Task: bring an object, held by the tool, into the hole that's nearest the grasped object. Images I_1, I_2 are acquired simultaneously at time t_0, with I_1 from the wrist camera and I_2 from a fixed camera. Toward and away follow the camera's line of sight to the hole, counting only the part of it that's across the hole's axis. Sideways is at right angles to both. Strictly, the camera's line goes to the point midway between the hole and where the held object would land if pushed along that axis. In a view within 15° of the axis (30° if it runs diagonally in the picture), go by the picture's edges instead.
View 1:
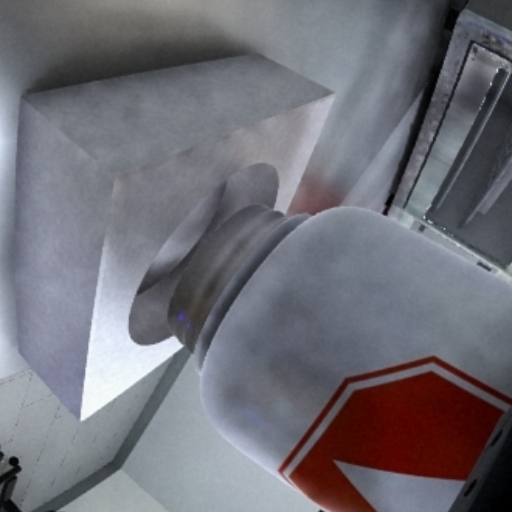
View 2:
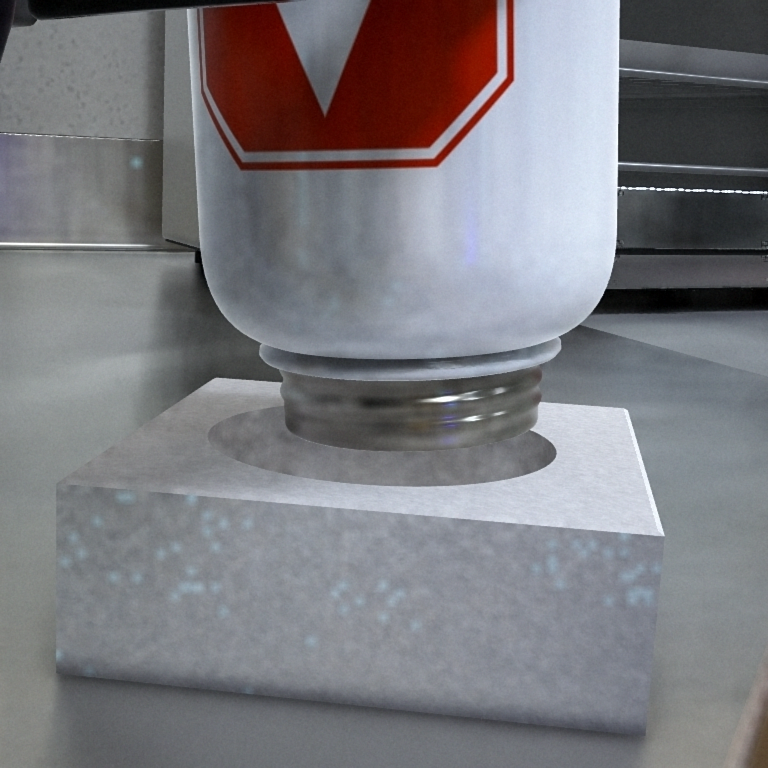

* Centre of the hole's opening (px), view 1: (211, 259)
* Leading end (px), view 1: (222, 272)
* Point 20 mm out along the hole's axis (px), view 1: (256, 293)
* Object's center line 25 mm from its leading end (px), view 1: (278, 310)
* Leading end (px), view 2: (411, 420)
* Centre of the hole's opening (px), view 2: (382, 438)
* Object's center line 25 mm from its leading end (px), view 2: (409, 311)
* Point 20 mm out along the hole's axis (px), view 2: (386, 351)
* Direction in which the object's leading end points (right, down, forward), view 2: [0.03, 0.98, 0.20]
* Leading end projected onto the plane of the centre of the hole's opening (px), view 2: (410, 436)
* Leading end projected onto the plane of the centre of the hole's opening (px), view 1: (214, 266)
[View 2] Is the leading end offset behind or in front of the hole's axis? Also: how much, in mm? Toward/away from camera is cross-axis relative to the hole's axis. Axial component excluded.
3.6 mm behind
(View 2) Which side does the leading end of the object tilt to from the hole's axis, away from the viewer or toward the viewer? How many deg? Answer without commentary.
1 degree away
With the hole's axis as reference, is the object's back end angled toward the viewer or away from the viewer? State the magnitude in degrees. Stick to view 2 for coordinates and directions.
1 degree toward
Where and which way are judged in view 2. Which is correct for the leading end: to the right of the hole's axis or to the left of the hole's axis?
Right
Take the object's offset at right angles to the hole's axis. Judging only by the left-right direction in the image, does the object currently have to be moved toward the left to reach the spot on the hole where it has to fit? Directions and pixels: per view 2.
Yes
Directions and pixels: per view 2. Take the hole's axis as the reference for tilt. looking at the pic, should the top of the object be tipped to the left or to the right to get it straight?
right
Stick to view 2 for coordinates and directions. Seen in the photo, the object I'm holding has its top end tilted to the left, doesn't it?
Yes
